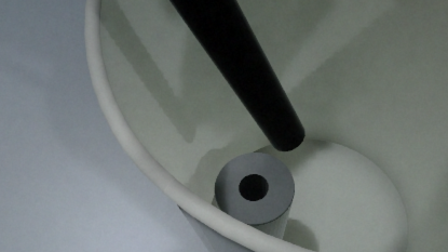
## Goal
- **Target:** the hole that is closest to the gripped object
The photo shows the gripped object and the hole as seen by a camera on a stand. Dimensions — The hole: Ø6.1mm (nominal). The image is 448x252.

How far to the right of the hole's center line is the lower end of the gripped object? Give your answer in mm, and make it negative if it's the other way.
+5
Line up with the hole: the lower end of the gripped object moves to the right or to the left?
Left
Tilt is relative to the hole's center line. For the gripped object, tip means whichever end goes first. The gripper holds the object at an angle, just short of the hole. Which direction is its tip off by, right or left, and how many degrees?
Right, 19 degrees
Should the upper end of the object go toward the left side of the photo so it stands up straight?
No
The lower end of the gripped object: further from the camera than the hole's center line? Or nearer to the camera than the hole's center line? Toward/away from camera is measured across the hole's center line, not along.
Nearer
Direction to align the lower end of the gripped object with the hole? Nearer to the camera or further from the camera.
Further
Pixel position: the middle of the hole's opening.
(253, 187)
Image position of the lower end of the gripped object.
(287, 136)
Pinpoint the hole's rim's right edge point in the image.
(268, 188)
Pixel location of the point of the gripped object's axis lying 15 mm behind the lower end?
(252, 79)
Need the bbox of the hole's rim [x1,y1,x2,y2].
[238, 174, 268, 201]
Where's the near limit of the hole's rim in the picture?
(252, 201)
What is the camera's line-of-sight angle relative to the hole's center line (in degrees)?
22
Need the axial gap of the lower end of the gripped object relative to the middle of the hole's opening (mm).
29
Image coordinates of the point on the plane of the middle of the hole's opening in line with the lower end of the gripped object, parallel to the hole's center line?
(276, 203)
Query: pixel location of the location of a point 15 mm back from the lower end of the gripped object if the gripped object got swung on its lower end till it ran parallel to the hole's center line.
(298, 70)
